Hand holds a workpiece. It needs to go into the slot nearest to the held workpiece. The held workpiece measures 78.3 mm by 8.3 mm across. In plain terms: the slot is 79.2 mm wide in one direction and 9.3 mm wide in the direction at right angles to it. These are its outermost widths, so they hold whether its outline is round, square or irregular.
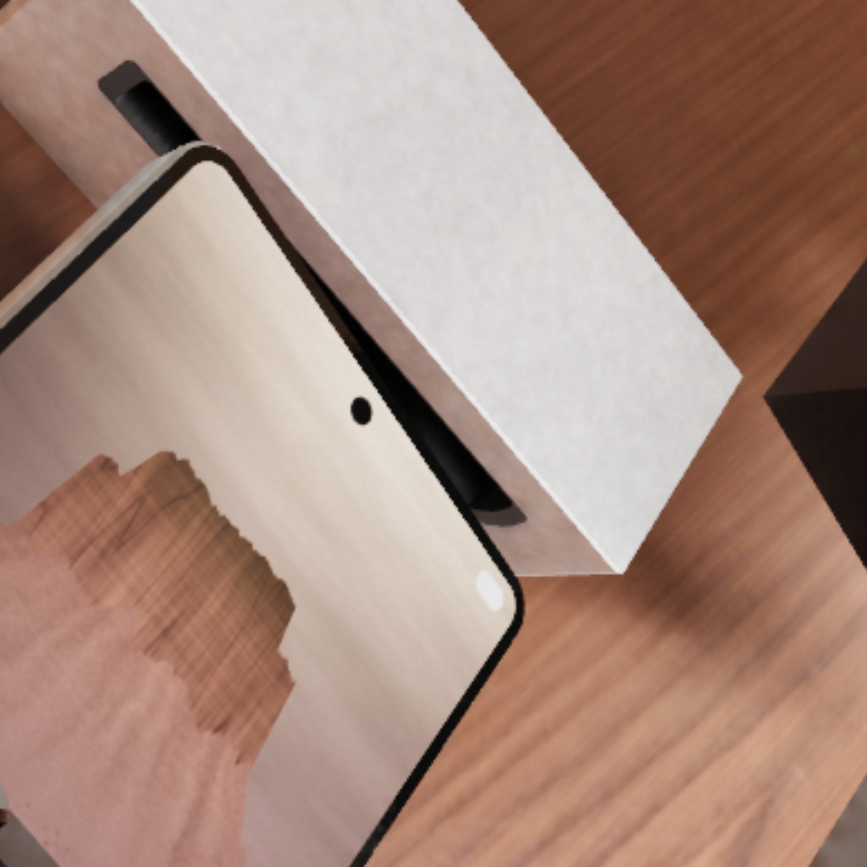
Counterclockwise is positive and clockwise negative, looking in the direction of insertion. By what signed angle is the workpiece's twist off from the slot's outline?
-3°

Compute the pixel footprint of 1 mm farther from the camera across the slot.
4.0

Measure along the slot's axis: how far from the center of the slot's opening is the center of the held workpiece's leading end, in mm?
10.3 mm

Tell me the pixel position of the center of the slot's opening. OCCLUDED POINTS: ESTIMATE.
[323, 313]

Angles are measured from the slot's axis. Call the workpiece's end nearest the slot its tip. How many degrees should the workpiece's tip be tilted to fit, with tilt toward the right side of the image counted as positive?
-3°

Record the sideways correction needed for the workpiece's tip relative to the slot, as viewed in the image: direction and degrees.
Left, 3°

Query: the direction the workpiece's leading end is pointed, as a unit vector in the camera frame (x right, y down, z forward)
[0.60, -0.66, 0.46]

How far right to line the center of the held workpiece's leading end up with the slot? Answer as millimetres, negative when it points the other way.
-9.9

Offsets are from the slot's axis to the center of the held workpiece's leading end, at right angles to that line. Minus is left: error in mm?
9.9 mm

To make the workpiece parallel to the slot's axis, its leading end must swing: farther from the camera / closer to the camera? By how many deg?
8 deg closer

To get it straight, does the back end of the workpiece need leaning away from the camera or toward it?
Away from the camera

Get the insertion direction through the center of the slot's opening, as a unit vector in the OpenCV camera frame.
[0.58, -0.74, 0.34]

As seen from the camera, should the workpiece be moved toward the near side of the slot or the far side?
far

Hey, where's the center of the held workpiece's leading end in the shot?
[365, 384]
